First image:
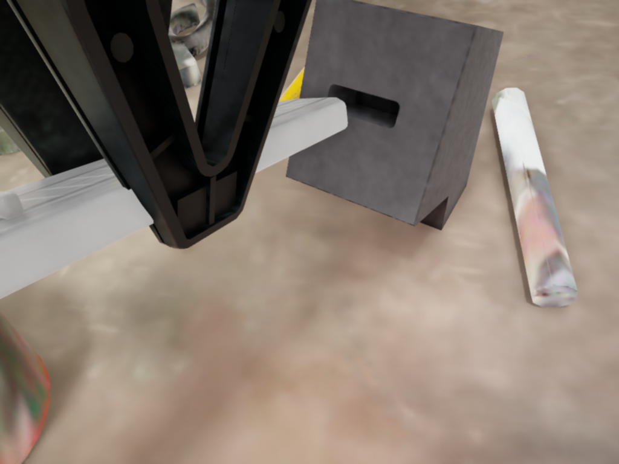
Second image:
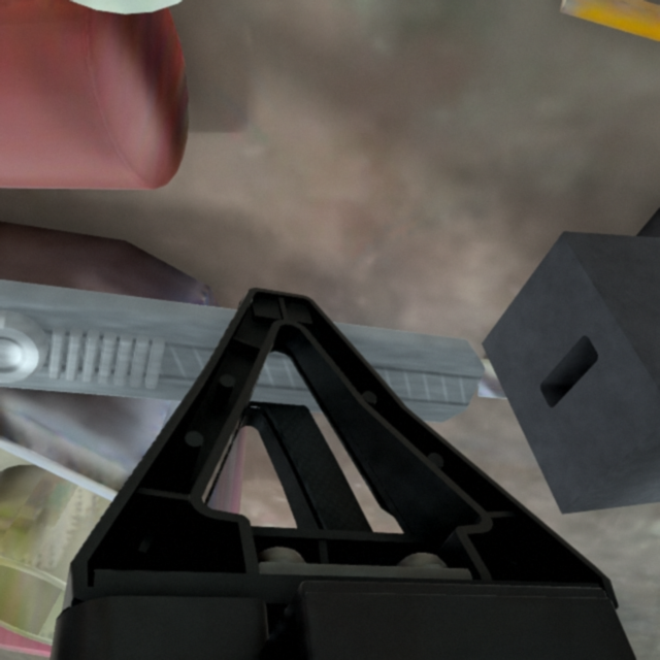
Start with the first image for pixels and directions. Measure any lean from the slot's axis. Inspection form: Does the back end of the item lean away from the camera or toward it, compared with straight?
The back end leans 5° away from the camera.
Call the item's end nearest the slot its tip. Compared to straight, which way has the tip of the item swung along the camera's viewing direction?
Toward the camera
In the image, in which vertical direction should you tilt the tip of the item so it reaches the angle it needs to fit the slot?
Down
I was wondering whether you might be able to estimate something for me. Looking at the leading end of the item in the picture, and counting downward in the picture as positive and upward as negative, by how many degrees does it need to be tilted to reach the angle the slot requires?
+6°
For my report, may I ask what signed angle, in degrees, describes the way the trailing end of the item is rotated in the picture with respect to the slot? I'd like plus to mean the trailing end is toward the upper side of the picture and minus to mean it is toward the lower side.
-6°
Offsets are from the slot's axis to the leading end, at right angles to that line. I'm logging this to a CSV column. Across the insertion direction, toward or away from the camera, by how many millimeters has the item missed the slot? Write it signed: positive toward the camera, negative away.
1.8
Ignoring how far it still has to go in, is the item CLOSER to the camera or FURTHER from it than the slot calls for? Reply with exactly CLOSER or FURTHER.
CLOSER
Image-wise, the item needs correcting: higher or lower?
Lower
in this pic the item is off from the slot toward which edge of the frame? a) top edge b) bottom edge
a
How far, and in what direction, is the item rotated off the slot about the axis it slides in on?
17 degrees counterclockwise
